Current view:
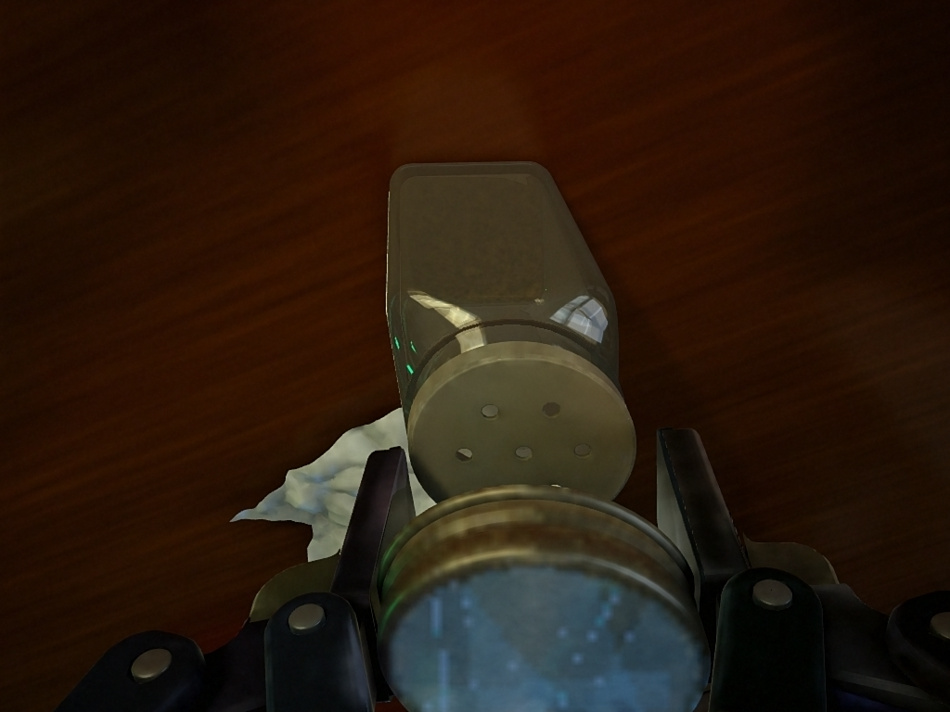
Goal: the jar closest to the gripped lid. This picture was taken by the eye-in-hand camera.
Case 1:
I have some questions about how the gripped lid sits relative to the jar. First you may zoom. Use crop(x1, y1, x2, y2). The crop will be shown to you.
crop(280, 182, 810, 712)
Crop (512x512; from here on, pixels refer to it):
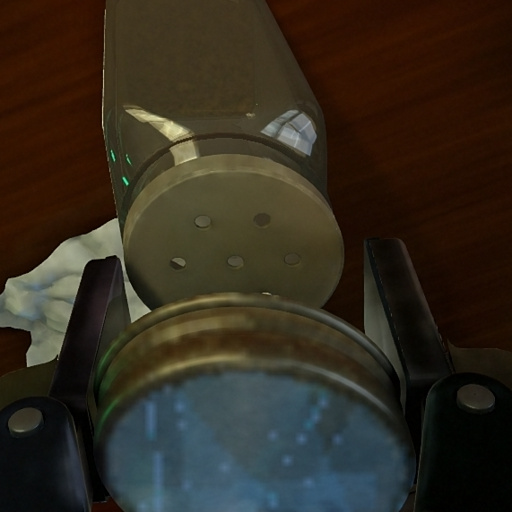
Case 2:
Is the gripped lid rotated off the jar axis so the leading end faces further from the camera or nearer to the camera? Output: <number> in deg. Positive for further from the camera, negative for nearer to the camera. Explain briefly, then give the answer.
Leading end at (248, 405)
10 mm back along its center line: (251, 463)
If it were straight, that would be at (257, 462)
The difference has a component of 0.4 px further from the camera
At about 4.54 px/mm, that's 0.4 / 4.54 = 0.1 mm
Its rear end leans asin(0.1 / 10) = 1° that way, so its leading end points nearer to the camera
So: -1
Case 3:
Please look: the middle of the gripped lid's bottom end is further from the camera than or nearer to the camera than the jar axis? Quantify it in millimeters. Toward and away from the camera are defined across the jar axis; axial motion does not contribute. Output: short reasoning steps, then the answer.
Leading end at (248, 405), jar at (236, 261)
Gap along the axis ≈ 33.9 mm
Pushed straight on, it lands at (225, 261)
Its miss has a component of 2.4 px nearer to the camera
Scale that way ≈ 4.15 px/mm
Offset = 2.4 / 4.15 = 0.6 mm
So: nearer, 0.6 mm
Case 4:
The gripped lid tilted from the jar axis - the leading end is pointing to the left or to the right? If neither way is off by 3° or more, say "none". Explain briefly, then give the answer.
Leading end at (248, 405)
10 mm back along its center line: (251, 463)
If it were straight, that would be at (257, 462)
The difference has a component of 6.8 px to the left
At about 7.19 px/mm, that's 6.8 / 7.19 = 0.9 mm
Its rear end leans asin(0.9 / 10) = 5° that way, so its leading end points to the right
So: right
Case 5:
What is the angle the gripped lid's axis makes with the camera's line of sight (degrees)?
51°
